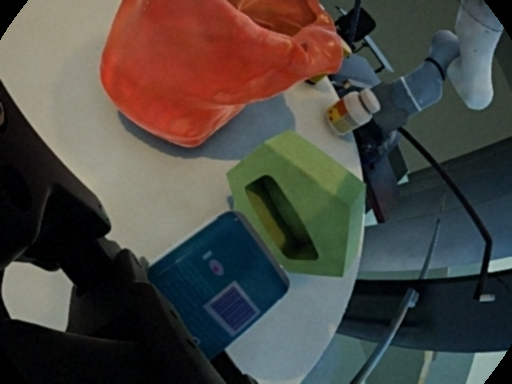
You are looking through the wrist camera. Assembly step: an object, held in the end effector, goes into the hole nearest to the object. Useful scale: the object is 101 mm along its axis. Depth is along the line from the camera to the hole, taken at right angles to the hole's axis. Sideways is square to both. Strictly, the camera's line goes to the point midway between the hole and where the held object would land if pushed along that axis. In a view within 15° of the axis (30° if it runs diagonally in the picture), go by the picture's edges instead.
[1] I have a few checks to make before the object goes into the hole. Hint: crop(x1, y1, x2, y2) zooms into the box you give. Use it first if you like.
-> crop(110, 130, 350, 370)
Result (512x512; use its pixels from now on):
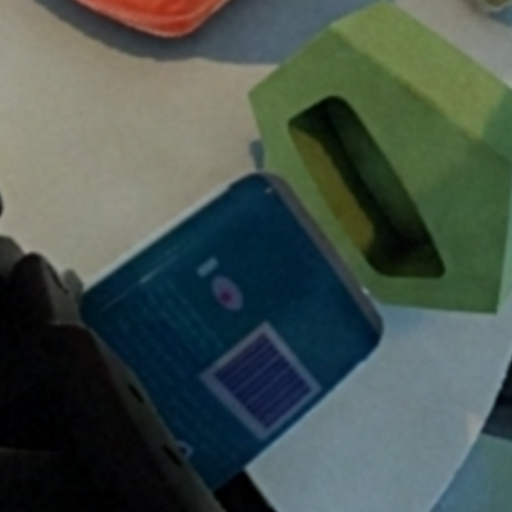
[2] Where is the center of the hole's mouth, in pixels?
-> (362, 198)
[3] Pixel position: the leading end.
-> (315, 251)
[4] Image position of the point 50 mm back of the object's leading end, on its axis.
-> (171, 368)
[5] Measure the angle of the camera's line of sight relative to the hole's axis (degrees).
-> 57°
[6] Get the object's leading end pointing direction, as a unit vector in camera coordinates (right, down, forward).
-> [0.72, -0.52, 0.46]
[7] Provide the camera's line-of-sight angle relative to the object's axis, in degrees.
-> 72°
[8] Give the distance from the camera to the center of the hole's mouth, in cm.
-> 13.7 cm
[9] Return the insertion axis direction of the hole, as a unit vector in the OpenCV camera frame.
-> [0.69, -0.47, 0.55]
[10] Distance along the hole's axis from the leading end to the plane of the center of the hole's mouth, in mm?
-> 25 mm
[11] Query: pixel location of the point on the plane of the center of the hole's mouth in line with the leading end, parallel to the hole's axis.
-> (372, 200)
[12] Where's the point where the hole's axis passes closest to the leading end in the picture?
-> (305, 247)
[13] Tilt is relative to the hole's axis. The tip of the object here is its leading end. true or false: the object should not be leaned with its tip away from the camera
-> false
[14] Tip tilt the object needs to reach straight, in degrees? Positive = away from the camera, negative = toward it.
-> +6°
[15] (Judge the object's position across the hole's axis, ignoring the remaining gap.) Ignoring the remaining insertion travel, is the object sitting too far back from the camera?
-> No.
